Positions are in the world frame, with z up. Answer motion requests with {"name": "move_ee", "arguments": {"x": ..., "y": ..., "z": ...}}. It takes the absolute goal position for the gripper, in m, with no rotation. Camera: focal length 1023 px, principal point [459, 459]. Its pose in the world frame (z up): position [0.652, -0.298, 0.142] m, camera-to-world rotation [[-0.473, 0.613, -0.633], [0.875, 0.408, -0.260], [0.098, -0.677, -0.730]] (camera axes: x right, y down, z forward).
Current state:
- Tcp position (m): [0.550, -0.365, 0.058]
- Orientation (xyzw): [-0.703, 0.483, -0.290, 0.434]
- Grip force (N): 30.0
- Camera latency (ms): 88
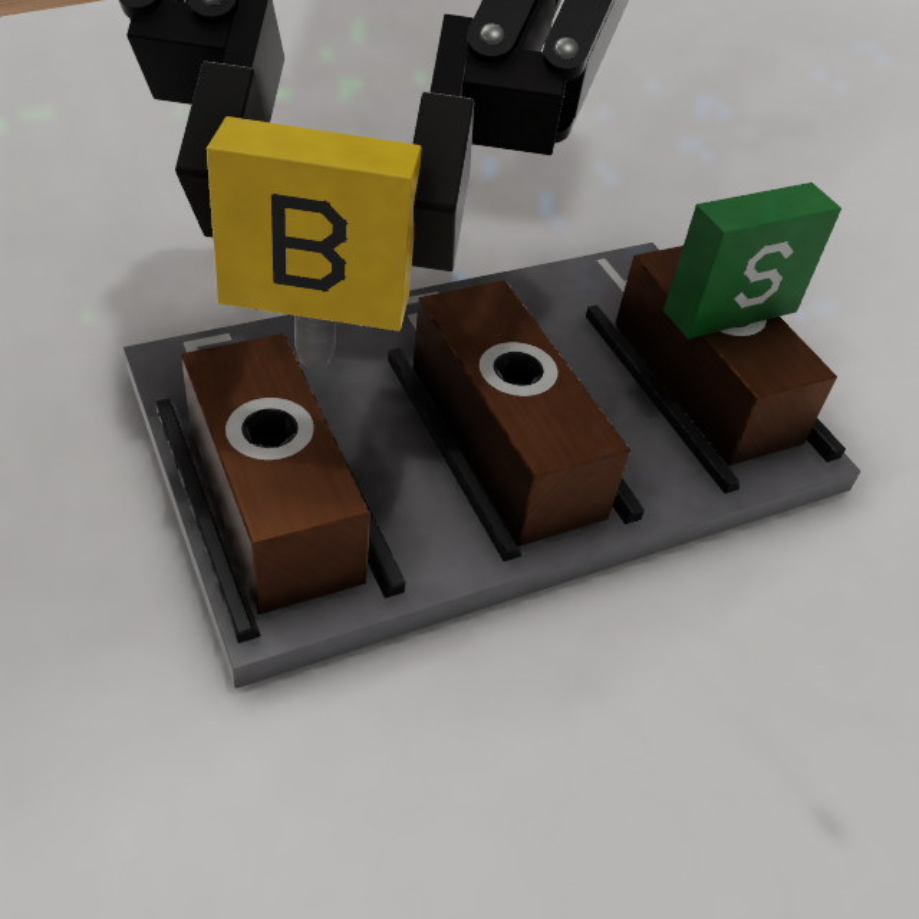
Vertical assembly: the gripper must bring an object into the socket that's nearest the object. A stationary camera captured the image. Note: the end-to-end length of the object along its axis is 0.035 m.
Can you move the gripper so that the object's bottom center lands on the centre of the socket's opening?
{"name": "move_ee", "arguments": {"x": 0.554, "y": -0.371, "z": 0.043}}

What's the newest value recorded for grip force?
30.0 N
